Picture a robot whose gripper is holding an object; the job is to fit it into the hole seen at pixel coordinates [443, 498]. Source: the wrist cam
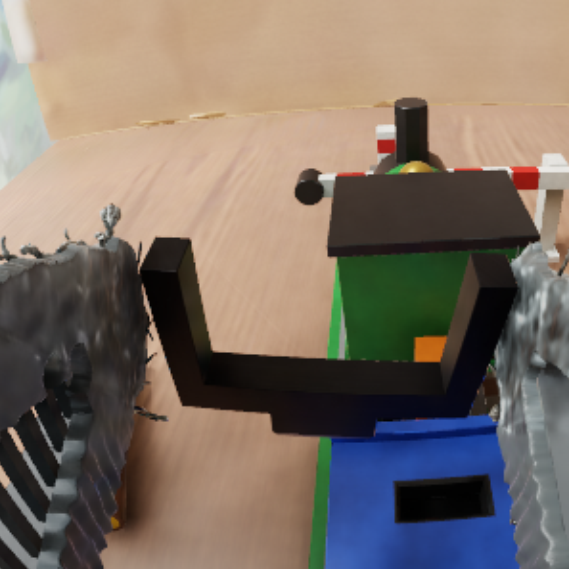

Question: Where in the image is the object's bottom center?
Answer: [323, 424]

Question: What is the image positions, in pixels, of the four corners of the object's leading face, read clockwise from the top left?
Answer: [277, 407], [371, 411], [372, 441], [274, 437]

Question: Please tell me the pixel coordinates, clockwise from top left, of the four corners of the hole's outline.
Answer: [398, 484], [485, 477], [490, 512], [399, 519]

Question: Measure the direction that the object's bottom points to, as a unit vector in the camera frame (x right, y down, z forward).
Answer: [-0.08, 0.79, 0.61]

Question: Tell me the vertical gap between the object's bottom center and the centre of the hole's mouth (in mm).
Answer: 29.1 mm

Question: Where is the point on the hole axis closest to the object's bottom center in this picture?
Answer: [452, 436]

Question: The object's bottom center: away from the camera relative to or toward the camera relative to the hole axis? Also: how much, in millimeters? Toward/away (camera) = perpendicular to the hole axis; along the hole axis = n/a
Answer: away, 4.8 mm

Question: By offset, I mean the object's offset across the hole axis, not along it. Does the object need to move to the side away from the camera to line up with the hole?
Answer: No

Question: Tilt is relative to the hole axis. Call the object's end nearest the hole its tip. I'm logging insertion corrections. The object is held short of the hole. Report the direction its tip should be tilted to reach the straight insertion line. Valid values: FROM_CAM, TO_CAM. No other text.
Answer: TO_CAM

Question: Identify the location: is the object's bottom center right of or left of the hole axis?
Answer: left

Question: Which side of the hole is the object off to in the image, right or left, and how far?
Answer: Left, 25.4 mm

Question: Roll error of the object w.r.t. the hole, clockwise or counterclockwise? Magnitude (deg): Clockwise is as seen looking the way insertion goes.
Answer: counterclockwise, 1 degree
